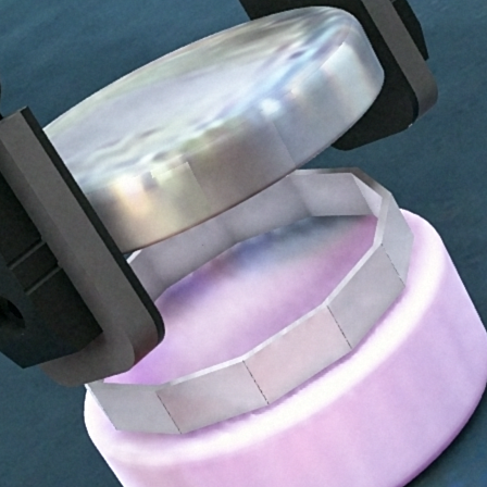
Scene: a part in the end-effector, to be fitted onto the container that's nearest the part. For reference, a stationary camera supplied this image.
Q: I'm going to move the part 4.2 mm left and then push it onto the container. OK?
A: Not yet. Tilt the part's tail end 2.4° left and 8.3° closer to the camera, pivoting on its leading end. Then make that move, and slide it straight on.
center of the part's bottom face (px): (197,164)
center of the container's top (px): (228,274)
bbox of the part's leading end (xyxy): [13, 62, 385, 274]
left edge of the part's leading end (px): (13,262)
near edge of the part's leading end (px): (228,212)
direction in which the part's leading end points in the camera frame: [0.44, 0.85, 0.29]
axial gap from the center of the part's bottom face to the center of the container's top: 17.8 mm
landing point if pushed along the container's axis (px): (253,261)
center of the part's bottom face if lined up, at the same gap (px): (172,178)
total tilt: 8.6°
